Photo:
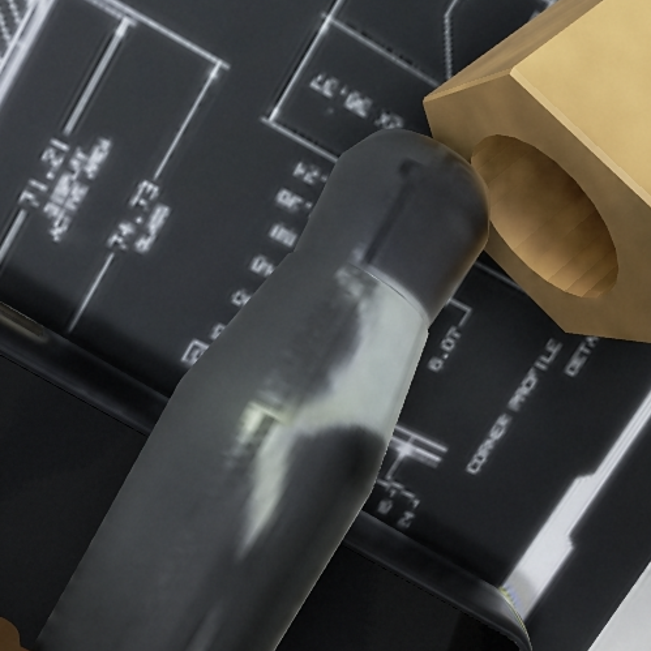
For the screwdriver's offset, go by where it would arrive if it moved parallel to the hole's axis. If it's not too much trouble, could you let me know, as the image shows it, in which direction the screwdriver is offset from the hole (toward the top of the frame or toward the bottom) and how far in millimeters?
Toward the top of the frame, 11 mm
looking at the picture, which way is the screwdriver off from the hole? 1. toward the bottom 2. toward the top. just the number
2
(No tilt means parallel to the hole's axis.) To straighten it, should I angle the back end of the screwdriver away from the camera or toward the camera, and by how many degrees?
Away from the camera, 4 degrees
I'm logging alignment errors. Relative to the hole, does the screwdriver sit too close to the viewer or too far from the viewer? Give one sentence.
It sits too far from the viewer.
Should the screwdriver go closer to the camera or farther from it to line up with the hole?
Closer
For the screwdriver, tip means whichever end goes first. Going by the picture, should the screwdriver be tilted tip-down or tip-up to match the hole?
tip-down
